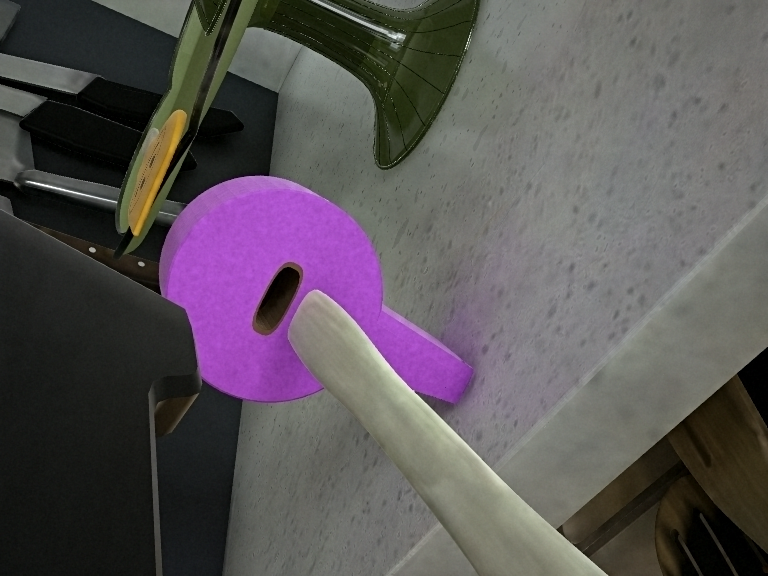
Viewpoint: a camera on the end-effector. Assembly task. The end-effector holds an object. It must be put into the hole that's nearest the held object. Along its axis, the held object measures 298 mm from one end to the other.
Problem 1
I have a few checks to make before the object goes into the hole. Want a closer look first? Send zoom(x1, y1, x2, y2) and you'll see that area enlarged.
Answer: zoom(210, 230, 390, 410)
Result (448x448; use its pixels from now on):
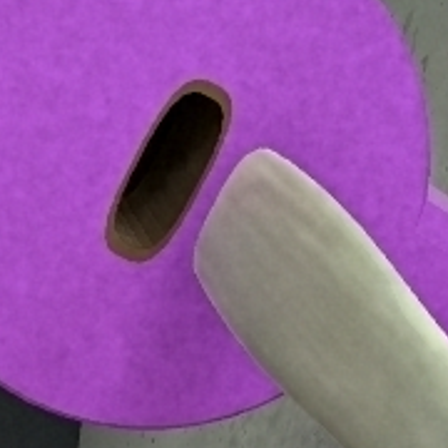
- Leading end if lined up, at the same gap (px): (193, 205)
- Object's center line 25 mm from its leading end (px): (282, 267)
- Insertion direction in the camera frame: [-0.27, -0.22, 0.94]
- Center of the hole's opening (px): (168, 171)
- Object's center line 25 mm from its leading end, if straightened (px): (270, 256)
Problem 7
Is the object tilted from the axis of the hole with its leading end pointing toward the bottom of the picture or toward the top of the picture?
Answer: Up
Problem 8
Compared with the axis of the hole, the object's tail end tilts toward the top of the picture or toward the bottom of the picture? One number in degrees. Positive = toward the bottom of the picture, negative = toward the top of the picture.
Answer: 3
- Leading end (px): (229, 204)
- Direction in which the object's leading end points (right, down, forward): [-0.33, -0.27, 0.91]
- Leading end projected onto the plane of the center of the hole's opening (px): (202, 170)
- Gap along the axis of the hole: 18.9 mm
